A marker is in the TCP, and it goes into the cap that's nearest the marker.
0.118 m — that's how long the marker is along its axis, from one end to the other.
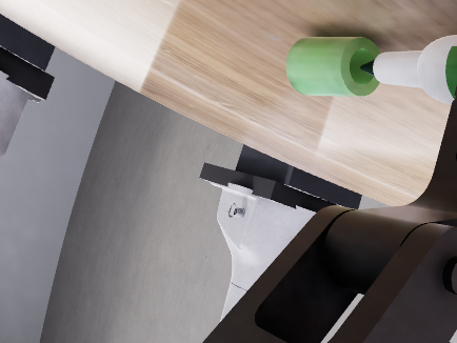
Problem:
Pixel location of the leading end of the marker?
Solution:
(364, 67)
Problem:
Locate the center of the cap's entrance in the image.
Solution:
(362, 67)
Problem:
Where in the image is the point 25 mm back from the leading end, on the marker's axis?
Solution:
(433, 69)
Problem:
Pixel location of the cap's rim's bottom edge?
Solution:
(362, 85)
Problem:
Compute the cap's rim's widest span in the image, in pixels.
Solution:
36 px
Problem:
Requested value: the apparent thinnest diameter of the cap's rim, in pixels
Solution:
26 px
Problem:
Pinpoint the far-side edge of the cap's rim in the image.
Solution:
(375, 67)
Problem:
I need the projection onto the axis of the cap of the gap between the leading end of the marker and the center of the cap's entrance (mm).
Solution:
1.1 mm
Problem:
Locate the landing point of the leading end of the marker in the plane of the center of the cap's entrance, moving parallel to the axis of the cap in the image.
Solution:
(361, 67)
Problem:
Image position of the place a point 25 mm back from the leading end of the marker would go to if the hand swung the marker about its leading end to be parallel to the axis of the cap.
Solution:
(438, 68)
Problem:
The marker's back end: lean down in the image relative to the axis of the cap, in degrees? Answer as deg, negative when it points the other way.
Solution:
1
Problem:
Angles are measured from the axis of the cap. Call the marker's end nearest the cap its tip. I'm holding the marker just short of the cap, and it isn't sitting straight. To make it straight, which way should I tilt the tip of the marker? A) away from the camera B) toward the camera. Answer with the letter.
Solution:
B
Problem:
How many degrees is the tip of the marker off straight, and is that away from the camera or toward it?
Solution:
3°, away from the camera
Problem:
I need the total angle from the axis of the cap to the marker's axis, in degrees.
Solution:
4°
